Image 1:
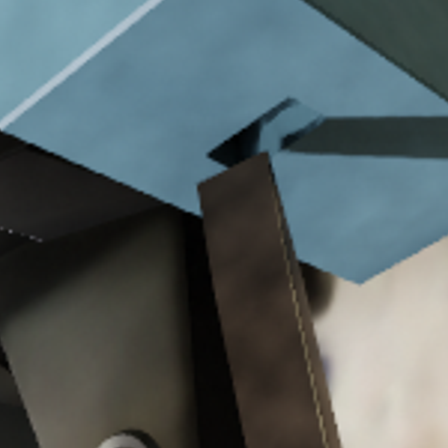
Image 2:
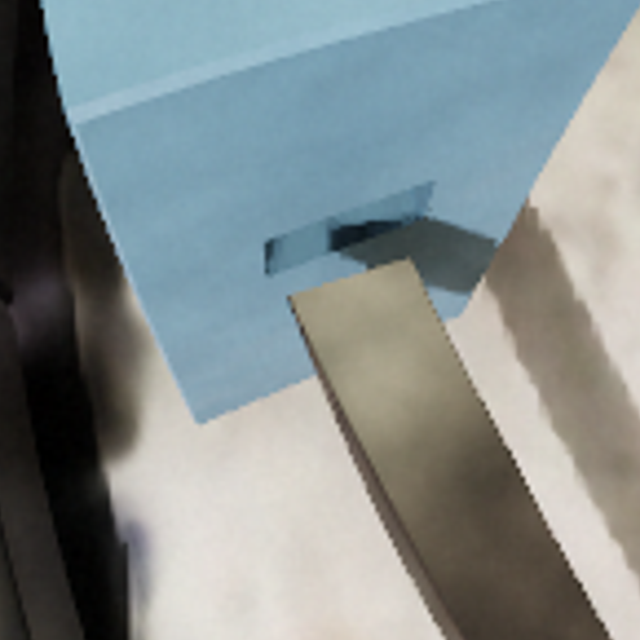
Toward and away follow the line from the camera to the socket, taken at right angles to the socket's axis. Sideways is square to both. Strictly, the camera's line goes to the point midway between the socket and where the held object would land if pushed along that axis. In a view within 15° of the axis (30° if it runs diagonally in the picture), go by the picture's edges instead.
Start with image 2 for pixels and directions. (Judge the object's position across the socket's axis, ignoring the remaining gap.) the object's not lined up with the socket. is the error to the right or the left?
to the left

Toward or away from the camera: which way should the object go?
Away from the camera

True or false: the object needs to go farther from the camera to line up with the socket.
True

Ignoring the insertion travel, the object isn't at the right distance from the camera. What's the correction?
Move it farther from the camera.
